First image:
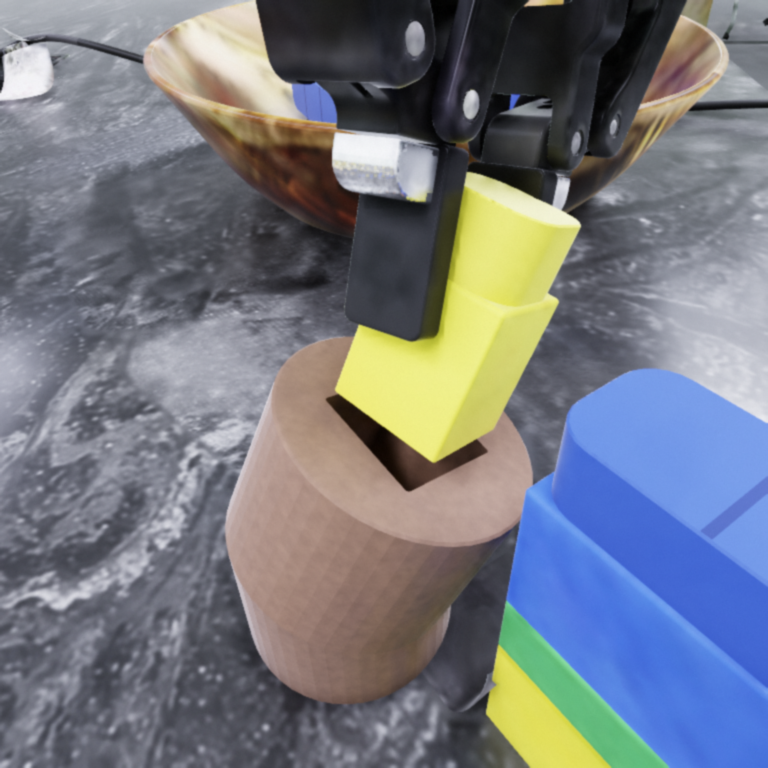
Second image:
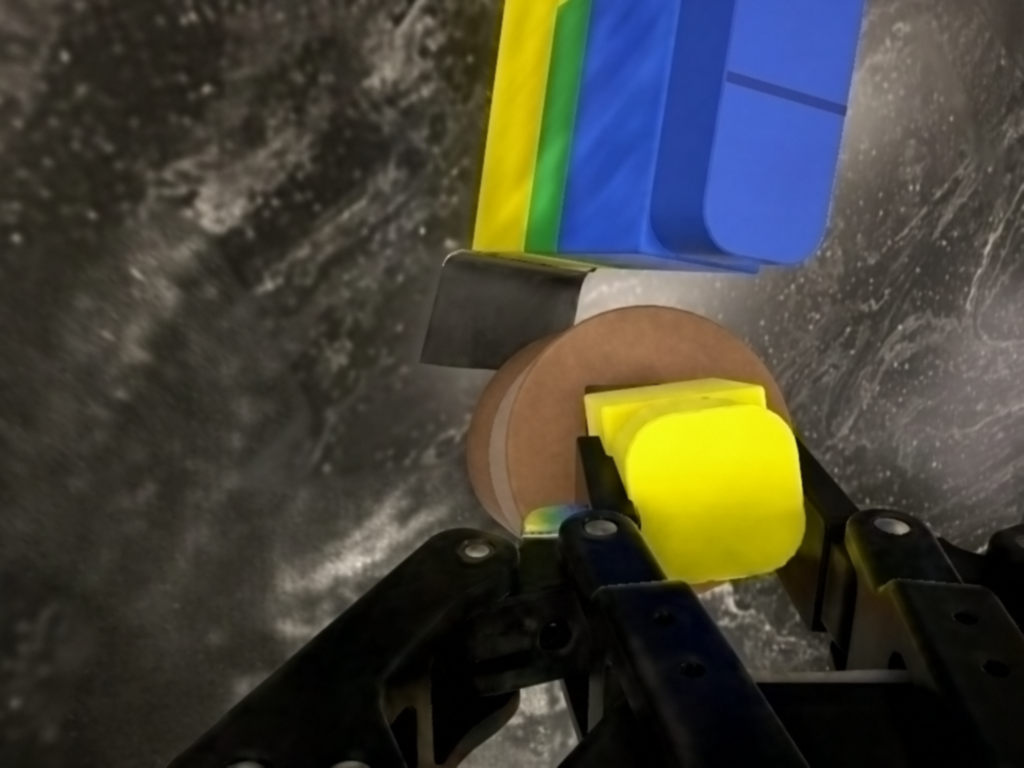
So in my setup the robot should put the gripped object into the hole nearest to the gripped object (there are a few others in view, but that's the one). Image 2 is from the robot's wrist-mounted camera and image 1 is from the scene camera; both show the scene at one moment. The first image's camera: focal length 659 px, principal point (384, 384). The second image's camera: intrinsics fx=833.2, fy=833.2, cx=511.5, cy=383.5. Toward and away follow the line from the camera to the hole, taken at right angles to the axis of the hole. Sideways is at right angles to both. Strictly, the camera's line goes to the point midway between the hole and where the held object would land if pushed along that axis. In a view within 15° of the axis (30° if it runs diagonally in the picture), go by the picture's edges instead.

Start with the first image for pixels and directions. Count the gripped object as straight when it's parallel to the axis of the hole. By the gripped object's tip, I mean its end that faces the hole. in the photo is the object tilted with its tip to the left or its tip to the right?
right
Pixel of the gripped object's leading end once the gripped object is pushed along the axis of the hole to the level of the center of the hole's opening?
(408, 424)
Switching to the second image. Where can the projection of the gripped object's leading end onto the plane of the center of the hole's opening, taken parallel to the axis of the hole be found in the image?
(651, 452)
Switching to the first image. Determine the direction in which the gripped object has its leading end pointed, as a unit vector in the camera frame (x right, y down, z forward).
[-0.34, 0.83, 0.44]
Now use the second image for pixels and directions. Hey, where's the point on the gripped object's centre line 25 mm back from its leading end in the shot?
(679, 467)
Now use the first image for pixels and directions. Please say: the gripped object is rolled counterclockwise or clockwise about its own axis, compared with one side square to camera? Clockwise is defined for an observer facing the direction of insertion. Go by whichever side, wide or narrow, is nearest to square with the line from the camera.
clockwise
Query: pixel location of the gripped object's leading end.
(416, 410)
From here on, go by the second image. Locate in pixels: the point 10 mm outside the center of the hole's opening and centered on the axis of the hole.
(665, 449)
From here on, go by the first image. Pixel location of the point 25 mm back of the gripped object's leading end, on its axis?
(455, 323)
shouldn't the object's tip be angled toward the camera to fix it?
no
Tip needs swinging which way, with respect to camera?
Away from the camera.
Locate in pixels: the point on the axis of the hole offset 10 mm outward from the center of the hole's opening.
(424, 397)
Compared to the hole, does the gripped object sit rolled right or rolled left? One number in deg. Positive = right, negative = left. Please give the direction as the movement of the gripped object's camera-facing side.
6
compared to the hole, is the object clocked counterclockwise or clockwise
counterclockwise
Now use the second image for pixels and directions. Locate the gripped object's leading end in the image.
(657, 451)
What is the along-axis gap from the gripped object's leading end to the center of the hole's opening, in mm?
5.1
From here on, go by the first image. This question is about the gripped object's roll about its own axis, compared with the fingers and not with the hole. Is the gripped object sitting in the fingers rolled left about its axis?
no
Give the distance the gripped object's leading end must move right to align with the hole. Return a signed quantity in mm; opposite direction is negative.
0.2
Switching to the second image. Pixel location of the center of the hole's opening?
(653, 450)
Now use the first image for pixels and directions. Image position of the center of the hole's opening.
(408, 425)
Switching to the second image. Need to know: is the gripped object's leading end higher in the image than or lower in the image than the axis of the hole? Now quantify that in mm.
0.3 mm lower
